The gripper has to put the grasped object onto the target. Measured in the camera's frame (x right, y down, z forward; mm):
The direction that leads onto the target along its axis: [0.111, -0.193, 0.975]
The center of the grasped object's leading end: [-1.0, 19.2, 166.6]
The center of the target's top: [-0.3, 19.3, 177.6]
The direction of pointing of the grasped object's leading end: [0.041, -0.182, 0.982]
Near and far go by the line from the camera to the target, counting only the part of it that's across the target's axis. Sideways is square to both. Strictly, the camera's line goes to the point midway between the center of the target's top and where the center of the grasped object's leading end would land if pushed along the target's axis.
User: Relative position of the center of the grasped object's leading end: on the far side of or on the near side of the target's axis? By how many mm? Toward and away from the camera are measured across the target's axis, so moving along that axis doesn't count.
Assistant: near side, 2.3 mm

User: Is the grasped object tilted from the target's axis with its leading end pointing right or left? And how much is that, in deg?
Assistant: left, 4°

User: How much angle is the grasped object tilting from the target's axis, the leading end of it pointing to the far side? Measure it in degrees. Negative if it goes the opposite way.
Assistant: 2
